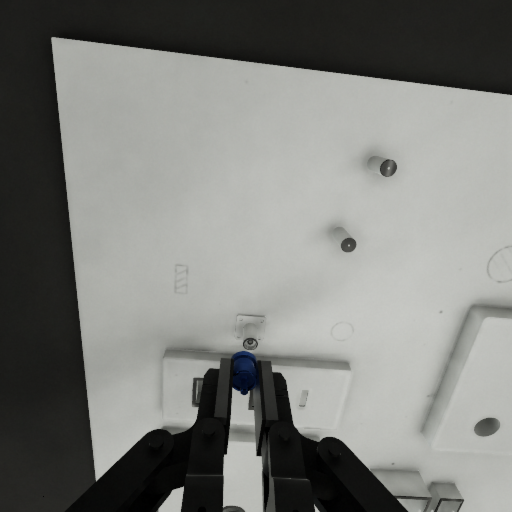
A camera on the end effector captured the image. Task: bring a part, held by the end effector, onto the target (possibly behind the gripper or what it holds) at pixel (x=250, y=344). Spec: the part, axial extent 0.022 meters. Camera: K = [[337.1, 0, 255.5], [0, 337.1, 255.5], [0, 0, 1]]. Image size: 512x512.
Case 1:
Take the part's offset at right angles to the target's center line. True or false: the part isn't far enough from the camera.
False

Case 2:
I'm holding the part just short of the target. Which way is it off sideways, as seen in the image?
Left.

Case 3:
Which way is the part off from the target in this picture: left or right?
left
